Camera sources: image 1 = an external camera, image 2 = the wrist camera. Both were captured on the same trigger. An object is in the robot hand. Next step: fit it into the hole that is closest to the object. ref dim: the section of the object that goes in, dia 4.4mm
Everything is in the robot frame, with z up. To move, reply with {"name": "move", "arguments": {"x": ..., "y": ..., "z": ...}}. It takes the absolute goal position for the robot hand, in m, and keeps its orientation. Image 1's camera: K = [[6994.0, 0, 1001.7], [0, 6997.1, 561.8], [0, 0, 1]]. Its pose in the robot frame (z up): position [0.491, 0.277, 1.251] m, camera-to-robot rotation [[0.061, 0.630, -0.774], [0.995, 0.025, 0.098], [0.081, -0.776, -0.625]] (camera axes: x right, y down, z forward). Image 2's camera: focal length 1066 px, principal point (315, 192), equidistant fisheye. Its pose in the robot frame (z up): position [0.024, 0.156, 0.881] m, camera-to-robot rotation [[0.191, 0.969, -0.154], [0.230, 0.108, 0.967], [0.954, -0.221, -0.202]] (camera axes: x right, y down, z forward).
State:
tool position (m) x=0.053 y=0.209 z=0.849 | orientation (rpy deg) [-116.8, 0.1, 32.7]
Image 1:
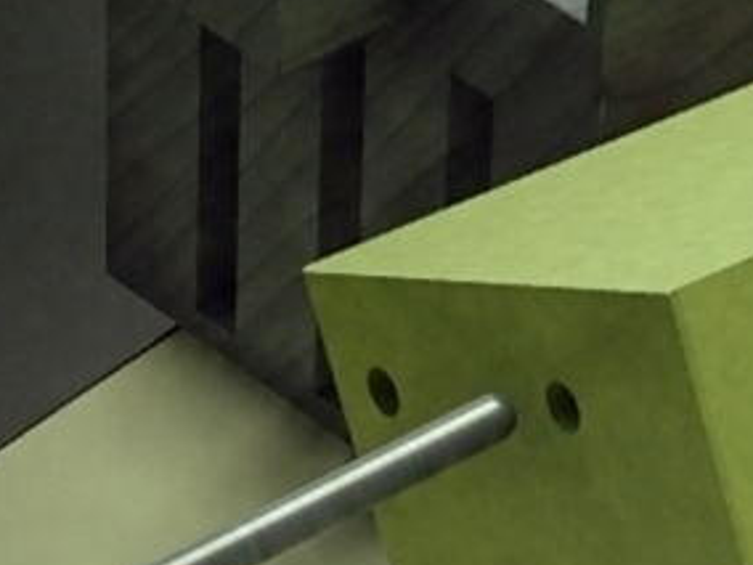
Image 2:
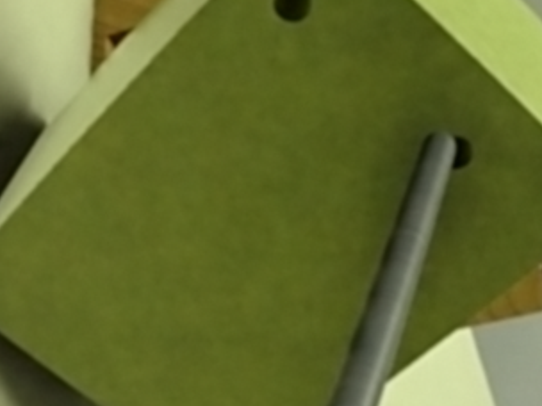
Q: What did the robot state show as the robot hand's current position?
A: x=0.053 y=0.209 z=0.849

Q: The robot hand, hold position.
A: {"name": "move", "arguments": {"x": 0.053, "y": 0.209, "z": 0.849}}

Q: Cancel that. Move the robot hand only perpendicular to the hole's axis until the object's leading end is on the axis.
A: {"name": "move", "arguments": {"x": 0.056, "y": 0.211, "z": 0.850}}
